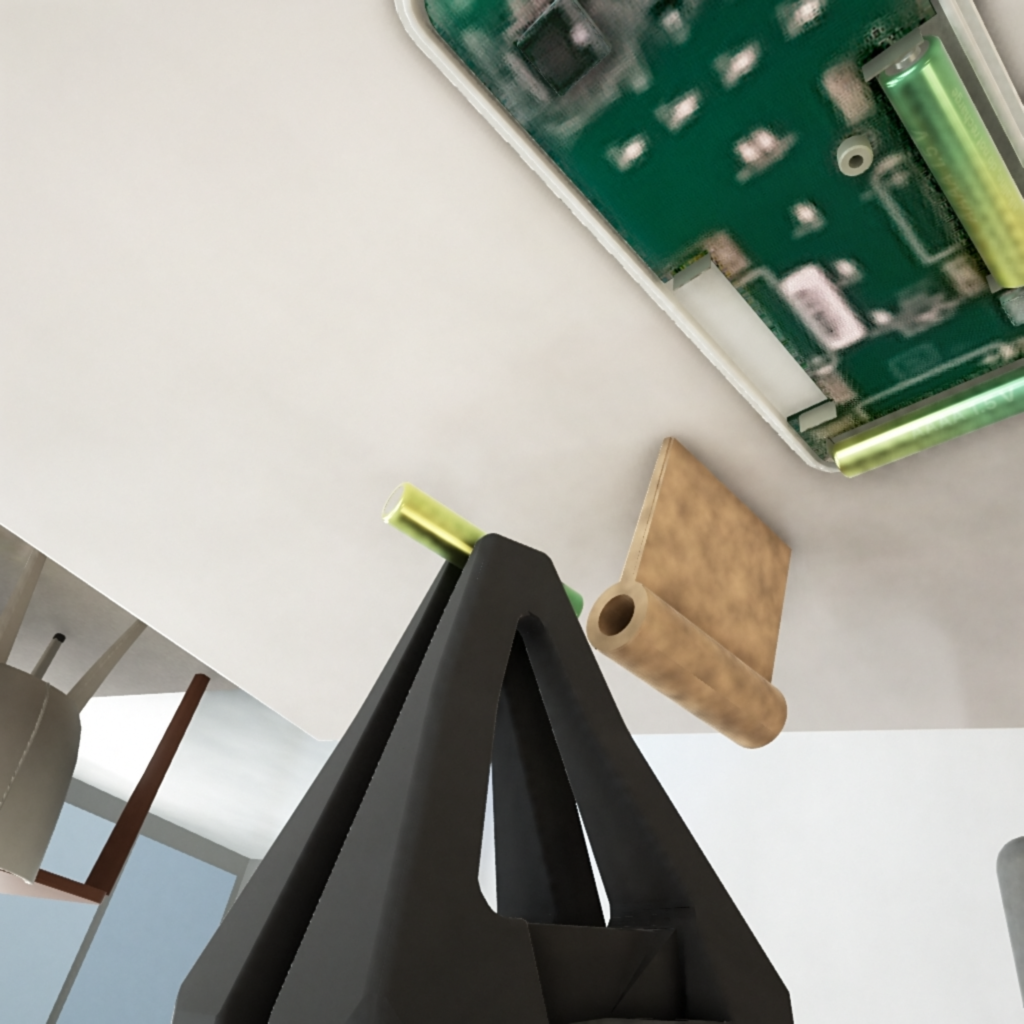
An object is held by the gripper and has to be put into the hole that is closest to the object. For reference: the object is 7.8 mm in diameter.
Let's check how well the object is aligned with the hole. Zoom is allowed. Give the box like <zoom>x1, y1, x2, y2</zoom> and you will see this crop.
<zoom>520, 570, 660, 710</zoom>
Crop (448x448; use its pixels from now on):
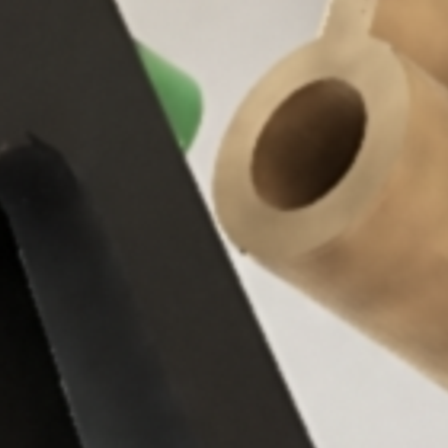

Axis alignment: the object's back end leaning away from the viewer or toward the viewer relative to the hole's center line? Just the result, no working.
Away

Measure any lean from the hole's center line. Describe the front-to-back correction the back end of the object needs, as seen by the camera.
Leaning toward the camera

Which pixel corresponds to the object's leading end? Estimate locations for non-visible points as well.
(172, 141)

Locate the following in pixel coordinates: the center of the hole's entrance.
(307, 143)

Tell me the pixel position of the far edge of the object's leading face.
(144, 120)

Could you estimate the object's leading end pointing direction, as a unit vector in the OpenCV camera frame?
[0.76, 0.51, 0.41]

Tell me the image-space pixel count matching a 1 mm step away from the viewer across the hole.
10.7

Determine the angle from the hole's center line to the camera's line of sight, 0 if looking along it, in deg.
50°

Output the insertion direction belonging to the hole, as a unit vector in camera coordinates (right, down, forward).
[0.70, 0.52, 0.49]

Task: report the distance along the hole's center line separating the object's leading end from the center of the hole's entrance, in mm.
9 mm

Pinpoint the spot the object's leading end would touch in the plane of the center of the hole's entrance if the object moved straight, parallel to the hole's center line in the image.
(268, 207)

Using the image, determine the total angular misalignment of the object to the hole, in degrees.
6°
